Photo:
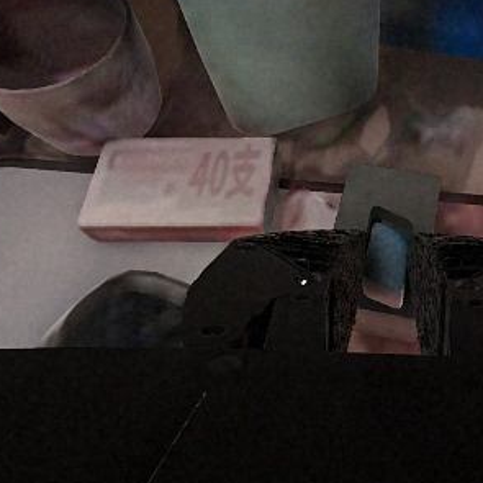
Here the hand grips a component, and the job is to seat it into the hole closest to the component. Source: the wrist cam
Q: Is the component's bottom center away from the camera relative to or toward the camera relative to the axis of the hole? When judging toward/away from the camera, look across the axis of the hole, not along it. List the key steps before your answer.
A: Bottom at (386, 275), hole at (388, 241)
Gap along the axis ≈ 6.2 mm
Pushed straight in, it lands at (386, 282)
Its miss has a component of 40.7 px toward the camera
Scale that way ≈ 2.89 px/mm
Offset = 40.7 / 2.89 = 14.1 mm
So: toward
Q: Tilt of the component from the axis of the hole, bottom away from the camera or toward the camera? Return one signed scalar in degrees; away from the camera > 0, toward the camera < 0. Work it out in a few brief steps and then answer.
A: If it were straight, the component would be seen about 19° from end-on
It's seen about 23° from end-on
Its upper end leans 23 - 19 = 4° away from the camera, so its bottom points toward the camera
So: -4
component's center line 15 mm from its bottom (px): (387, 255)
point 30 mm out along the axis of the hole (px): (389, 201)
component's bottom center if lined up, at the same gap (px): (389, 234)
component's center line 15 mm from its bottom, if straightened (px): (387, 258)
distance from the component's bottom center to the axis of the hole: 14.1 mm
